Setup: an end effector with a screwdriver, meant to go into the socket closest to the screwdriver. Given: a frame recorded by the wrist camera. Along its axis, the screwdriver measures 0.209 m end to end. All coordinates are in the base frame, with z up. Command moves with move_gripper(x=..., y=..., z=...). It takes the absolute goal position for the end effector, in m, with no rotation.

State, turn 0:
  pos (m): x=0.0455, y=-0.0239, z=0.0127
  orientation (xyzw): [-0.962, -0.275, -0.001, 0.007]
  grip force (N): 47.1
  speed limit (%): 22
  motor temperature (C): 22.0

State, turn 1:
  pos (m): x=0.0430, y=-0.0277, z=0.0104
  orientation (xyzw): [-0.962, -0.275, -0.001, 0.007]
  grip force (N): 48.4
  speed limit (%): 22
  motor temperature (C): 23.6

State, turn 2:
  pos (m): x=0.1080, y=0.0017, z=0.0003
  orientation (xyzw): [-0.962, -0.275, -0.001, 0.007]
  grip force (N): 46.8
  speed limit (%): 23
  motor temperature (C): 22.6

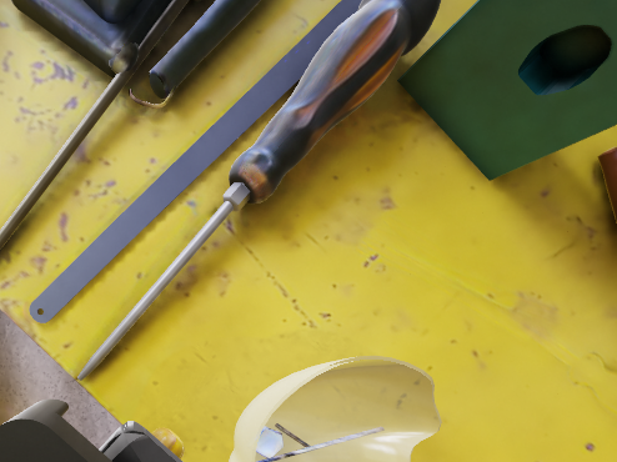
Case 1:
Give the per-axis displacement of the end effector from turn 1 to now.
x=0.0650, y=0.0294, z=-0.0101
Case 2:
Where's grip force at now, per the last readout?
46.8 N
